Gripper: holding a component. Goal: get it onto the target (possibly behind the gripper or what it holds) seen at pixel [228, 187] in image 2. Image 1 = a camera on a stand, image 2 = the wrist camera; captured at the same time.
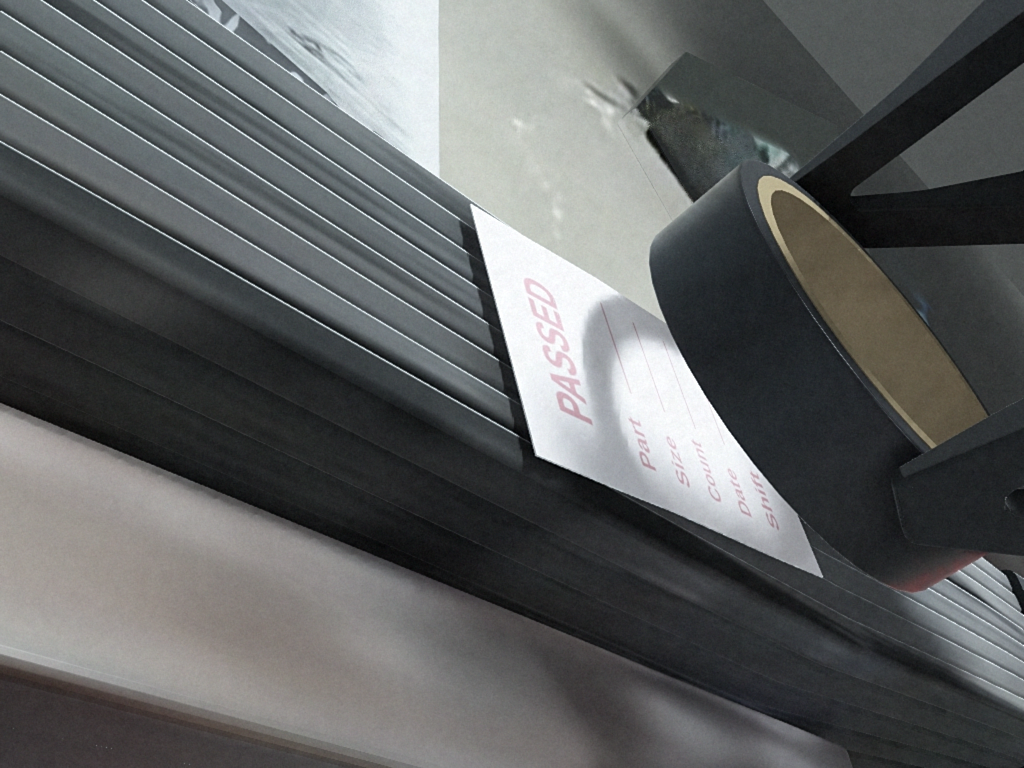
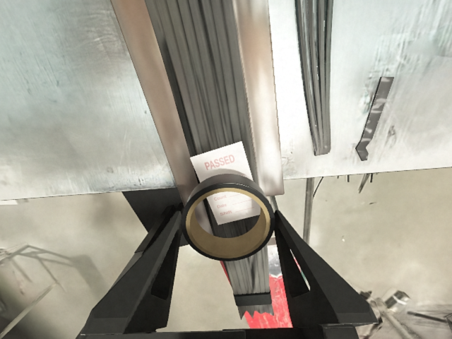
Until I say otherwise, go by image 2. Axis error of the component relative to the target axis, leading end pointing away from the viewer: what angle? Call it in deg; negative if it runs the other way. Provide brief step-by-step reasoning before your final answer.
If it were straight, the component would be seen about 36° from end-on
It's seen about 34° from end-on
Its rear end leans 36 - 34 = 2° toward the viewer, so its leading end points away from the viewer
So: 2
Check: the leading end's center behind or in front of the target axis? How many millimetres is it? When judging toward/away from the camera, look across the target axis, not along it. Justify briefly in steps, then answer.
Image 2: leading end at (227, 211), target at (228, 187)
Image 1: leading end at (794, 401), target at (660, 399)
Let g be the gap along the axis, d the offset away from image 2's camera, and s the offset to the right in image 2
s ≈ 0.1 mm
In image 2 it looks 24.3 mm out along the axis: 0.46 g + 0.89 d = 24.3
In image 1 it looks 21.2 mm out along the axis: 0.93 g + 0.21 d + 0.31 s = 21.2
Solving: g = 18.8 mm, d = 17.6 mm
So: 17.6 mm behind
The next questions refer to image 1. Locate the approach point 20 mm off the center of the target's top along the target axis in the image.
(743, 344)
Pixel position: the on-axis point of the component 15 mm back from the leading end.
(857, 356)
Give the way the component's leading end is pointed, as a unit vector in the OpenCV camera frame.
[-0.69, 0.57, 0.45]
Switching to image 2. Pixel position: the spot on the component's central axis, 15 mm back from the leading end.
(227, 220)
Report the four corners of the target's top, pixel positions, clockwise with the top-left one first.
(189, 157), (242, 140), (263, 214), (217, 225)
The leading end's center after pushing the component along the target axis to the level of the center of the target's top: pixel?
(228, 201)
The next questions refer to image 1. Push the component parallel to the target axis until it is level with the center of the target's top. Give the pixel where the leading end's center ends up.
(717, 449)
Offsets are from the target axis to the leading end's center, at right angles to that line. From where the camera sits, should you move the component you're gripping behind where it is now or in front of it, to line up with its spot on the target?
In front
